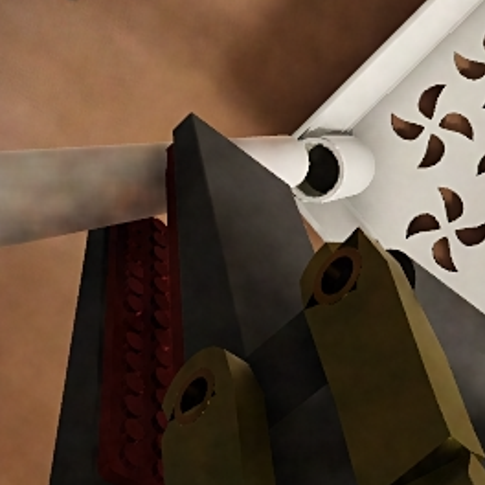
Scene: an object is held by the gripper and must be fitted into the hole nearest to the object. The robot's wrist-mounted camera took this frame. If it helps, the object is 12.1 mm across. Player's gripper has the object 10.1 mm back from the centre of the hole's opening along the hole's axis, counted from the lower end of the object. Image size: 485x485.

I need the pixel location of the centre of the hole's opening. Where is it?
(313, 169)
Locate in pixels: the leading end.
(284, 161)
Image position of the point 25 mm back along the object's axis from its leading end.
(238, 168)
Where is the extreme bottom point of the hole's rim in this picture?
(316, 195)
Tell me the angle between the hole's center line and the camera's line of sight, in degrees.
20
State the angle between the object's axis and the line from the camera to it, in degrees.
22
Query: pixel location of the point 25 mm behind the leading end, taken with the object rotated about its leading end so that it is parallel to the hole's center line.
(238, 166)
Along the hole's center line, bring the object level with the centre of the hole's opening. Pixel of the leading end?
(300, 160)
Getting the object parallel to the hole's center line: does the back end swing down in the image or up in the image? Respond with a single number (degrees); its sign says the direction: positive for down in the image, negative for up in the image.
-1
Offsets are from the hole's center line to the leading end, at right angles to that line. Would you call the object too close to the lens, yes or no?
No
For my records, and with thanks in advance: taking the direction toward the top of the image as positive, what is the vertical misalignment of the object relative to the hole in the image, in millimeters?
+3 mm
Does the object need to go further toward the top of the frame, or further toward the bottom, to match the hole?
Further toward the bottom
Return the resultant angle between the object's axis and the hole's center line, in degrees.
1
